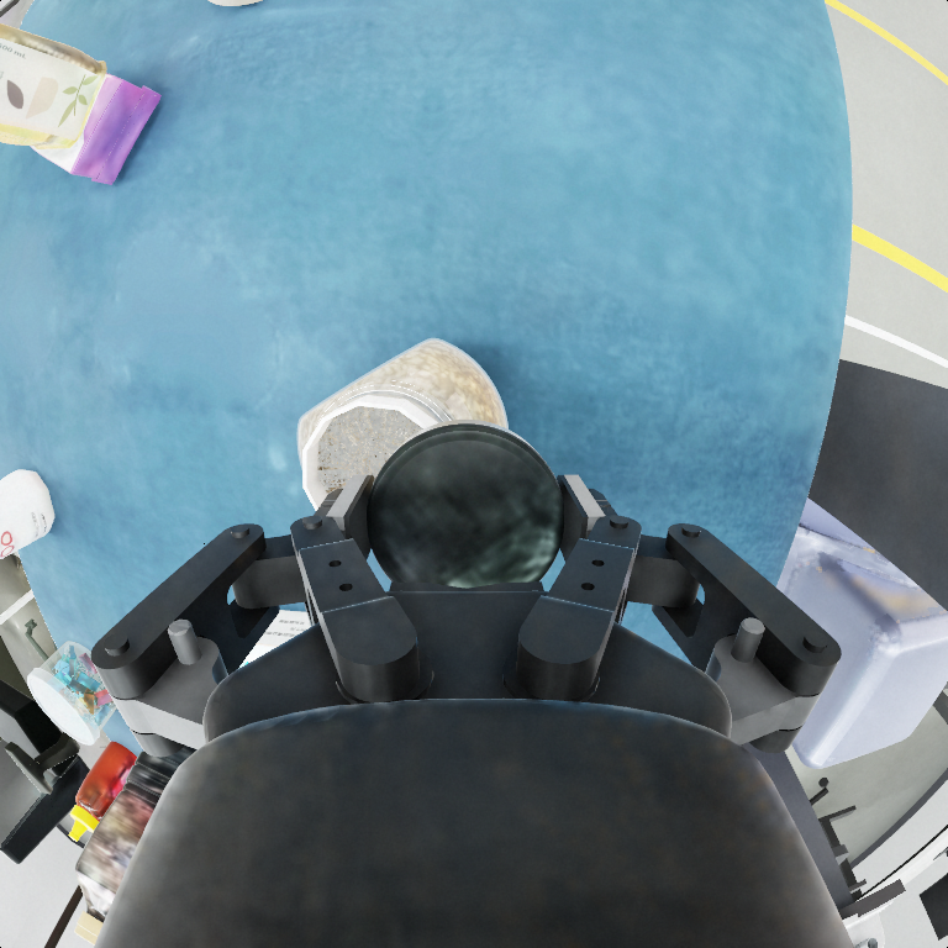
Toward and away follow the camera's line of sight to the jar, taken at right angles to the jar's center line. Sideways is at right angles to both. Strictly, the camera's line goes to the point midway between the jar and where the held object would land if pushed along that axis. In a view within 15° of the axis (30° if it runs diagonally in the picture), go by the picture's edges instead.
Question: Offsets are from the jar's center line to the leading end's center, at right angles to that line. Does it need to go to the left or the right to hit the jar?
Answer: left

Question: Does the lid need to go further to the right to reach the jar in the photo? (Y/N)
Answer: N

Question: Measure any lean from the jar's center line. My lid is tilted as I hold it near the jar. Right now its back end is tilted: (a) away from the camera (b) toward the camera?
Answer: b

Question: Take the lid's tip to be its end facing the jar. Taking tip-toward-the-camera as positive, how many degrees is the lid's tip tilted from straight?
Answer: -9 degrees

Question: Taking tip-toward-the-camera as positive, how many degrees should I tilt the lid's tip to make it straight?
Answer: 9 degrees
